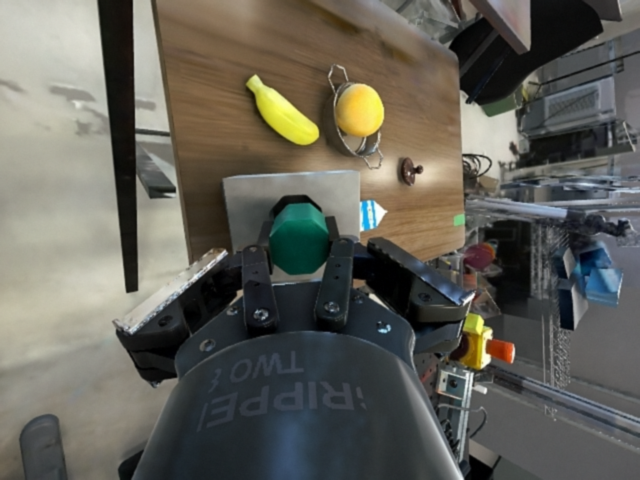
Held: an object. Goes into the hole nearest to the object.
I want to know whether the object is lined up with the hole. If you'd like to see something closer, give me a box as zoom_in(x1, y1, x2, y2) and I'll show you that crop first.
zoom_in(230, 150, 350, 270)
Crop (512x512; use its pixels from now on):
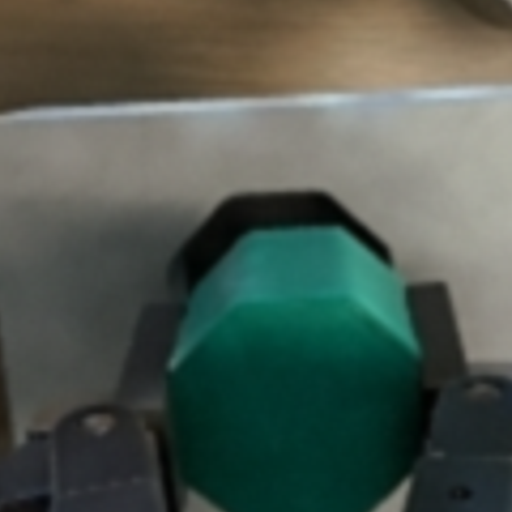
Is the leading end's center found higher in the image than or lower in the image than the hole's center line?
lower
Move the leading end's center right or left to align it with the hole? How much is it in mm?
left, 3.2 mm
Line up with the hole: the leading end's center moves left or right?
left
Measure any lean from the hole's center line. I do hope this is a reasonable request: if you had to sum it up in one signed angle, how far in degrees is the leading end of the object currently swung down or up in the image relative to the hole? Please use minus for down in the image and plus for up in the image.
+6.3°
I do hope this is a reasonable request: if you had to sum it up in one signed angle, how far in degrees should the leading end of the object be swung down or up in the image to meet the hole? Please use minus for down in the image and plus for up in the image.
-6.3°
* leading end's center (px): [300, 329]
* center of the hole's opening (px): [282, 302]
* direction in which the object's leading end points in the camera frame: [-0.06, -0.39, 0.92]
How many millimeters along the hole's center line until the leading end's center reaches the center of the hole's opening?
Unclear from nearly end-on: roughly 0 to 15 mm. A look from the side would settle it.
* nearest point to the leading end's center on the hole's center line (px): [281, 307]
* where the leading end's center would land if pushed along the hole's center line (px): [300, 324]
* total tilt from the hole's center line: 6.4 degrees
